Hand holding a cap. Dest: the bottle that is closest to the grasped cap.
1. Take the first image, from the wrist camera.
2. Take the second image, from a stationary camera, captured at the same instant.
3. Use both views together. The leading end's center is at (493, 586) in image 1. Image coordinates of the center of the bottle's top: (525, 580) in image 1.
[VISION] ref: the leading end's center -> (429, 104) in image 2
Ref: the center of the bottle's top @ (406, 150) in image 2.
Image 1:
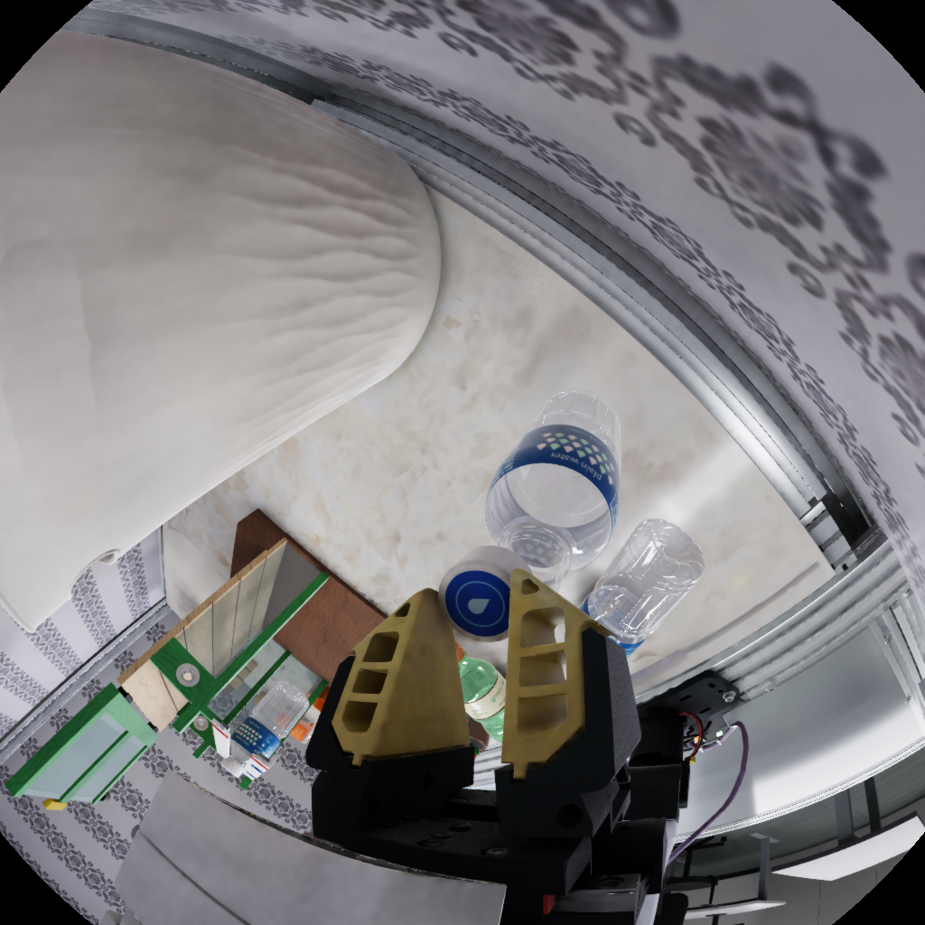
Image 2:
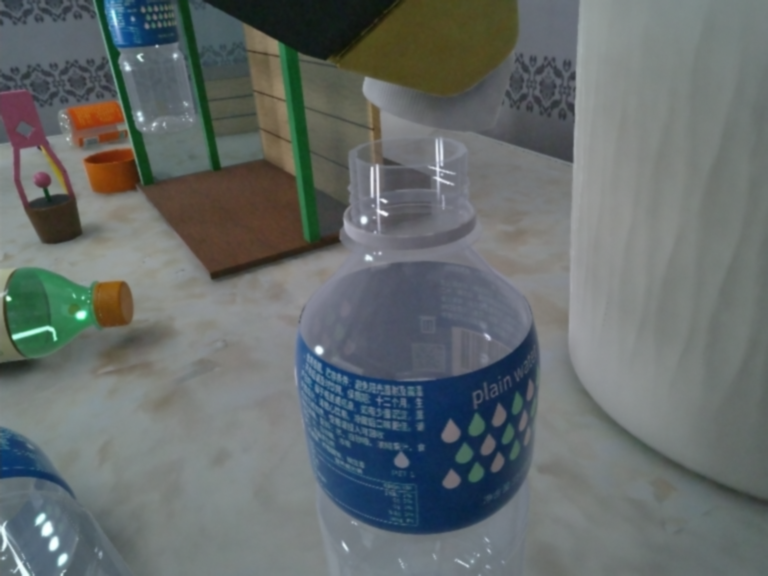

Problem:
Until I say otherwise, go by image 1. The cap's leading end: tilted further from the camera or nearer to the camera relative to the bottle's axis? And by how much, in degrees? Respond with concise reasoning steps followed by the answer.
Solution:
Leading end at (493, 586)
10 mm back along its center line: (484, 597)
If it were straight, that would be at (484, 604)
The difference has a component of 5.5 px nearer to the camera
At about 2.01 px/mm, that's 5.5 / 2.01 = 2.7 mm
Its back end leans asin(2.7 / 10) = 16° that way, so its leading end points further from the camera
Answer: 16 deg further

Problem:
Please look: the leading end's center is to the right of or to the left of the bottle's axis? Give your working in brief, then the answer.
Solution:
Leading end at (493, 586), bottle at (525, 580)
Gap along the axis ≈ 8.0 mm
Pushed straight on, it lands at (500, 572)
Its miss has a component of 26.7 px to the left
Scale that way ≈ 2.7 px/mm
Offset = 26.7 / 2.7 = 9.9 mm
Answer: left
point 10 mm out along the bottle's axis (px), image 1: (518, 598)
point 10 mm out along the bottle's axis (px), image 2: (404, 103)
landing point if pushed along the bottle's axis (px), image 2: (430, 139)
